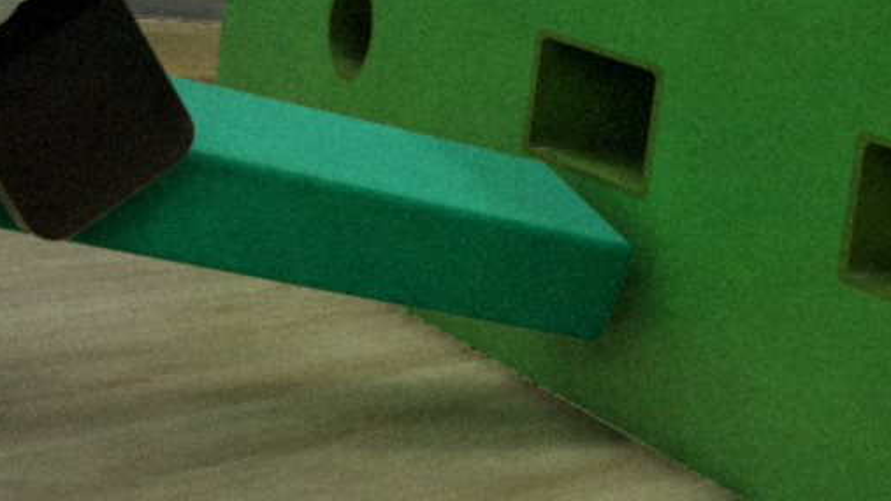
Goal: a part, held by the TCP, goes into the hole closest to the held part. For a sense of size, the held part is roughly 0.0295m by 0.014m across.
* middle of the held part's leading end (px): (573, 251)
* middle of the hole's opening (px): (589, 111)
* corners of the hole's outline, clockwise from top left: (542, 35), (656, 72), (640, 193), (528, 147)
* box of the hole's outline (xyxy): [528, 35, 656, 193]
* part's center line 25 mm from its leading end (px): (408, 216)
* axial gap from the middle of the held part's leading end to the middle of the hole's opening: 4 mm
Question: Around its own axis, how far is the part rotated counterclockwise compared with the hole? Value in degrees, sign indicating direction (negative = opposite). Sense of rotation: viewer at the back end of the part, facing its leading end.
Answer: -12
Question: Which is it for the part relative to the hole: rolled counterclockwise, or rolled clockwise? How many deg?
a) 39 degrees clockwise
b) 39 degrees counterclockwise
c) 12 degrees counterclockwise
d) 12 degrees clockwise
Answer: d
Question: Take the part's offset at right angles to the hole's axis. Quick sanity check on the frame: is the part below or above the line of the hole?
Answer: Below
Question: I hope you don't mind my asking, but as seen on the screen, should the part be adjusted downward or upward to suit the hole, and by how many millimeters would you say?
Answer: Upward, 19 mm
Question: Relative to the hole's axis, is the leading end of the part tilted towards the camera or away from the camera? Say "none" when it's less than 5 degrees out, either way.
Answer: none
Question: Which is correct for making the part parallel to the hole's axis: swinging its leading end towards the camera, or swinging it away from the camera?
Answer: towards
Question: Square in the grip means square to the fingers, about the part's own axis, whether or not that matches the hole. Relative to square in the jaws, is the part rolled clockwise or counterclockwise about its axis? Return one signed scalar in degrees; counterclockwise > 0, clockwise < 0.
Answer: -13
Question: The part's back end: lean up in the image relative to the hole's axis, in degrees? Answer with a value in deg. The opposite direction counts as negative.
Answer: 9
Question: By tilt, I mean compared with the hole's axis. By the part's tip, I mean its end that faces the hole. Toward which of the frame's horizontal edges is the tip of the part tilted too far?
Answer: Toward the bottom edge
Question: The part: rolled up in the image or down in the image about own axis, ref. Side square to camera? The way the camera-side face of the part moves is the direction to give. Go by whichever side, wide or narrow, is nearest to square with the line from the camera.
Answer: down
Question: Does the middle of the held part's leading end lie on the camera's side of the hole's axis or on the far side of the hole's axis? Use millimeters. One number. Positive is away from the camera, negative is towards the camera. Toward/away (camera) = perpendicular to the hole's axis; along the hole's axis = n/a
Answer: -3
